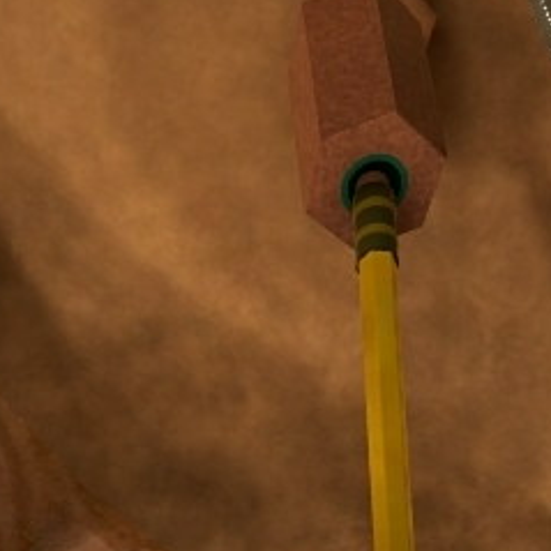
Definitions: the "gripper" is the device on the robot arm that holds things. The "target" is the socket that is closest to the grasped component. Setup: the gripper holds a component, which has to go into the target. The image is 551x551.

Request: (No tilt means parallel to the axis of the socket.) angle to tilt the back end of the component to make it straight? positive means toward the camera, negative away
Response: +8°
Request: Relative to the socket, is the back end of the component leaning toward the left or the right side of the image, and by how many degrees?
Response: Toward the left side, 5 degrees
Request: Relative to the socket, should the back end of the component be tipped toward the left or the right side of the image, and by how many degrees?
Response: Toward the right side, 5 degrees
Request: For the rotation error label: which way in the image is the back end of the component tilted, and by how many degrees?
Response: Left, 5°
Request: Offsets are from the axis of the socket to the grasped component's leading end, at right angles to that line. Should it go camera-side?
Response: No.
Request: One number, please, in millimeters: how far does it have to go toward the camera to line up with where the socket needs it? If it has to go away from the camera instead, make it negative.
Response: -1.6 mm
